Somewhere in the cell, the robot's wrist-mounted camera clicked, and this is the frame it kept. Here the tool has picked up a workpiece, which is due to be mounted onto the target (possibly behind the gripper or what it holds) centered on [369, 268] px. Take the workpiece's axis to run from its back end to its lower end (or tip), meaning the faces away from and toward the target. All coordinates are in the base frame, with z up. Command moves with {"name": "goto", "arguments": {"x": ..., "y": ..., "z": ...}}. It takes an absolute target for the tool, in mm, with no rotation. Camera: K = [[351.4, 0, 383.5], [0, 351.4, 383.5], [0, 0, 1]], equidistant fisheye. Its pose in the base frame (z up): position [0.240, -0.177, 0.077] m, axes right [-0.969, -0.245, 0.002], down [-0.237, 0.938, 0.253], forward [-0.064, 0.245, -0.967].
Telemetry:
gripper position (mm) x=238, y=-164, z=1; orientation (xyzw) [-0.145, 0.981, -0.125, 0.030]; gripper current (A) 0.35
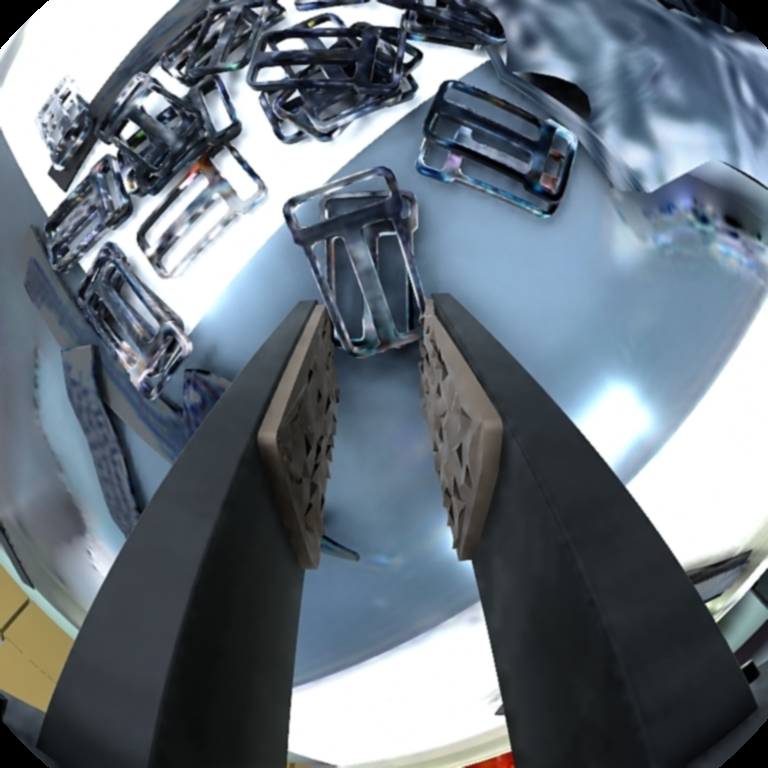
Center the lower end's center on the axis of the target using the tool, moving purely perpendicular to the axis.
{"name": "goto", "arguments": {"x": 237, "y": -164, "z": 1}}

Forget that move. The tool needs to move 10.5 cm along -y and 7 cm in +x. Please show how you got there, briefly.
Now at x=238, y=-164, z=1
Move by x=70, y=-105, z=0
x: 238 + 70 = 308
y: -164 - 105 = -269
z: 1 + 0 = 1
Answer: {"name": "goto", "arguments": {"x": 308, "y": -269, "z": 1}}
